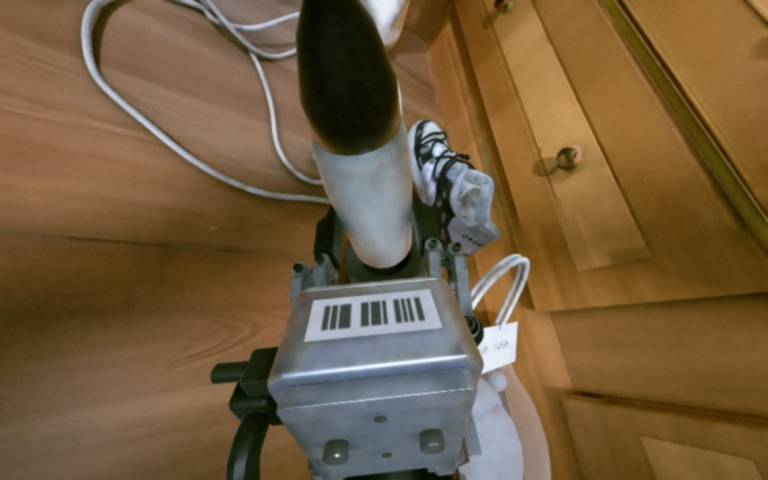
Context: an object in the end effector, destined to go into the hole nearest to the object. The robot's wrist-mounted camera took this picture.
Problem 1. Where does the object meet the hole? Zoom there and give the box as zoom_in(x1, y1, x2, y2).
zoom_in(180, 0, 590, 410)
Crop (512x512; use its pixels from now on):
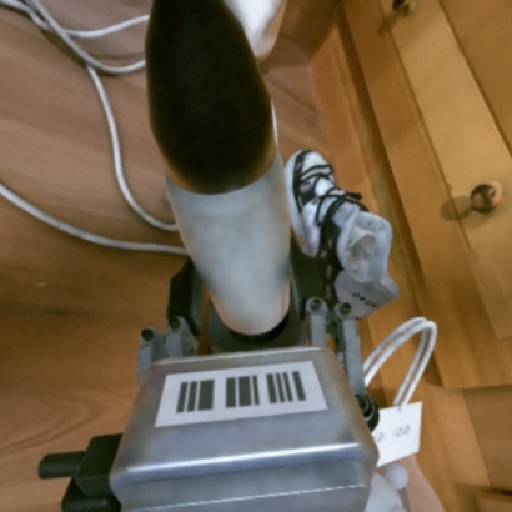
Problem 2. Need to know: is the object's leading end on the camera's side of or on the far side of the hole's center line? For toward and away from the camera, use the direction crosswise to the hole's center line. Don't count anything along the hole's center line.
Camera's side
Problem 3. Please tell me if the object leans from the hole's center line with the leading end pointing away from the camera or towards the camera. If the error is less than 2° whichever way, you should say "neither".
neither
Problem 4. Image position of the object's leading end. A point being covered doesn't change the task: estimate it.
(253, 302)
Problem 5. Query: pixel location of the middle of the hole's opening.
(256, 313)
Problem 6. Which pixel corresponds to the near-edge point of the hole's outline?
(262, 343)
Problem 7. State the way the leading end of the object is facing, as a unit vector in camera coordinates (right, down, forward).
[0.10, 0.46, 0.88]
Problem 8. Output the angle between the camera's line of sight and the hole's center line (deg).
27°
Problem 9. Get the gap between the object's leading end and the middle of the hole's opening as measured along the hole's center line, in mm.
29.3 mm
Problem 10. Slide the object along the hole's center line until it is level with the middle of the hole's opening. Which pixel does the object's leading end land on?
(256, 319)
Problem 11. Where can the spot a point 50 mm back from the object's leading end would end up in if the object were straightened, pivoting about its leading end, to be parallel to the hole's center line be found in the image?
(244, 264)
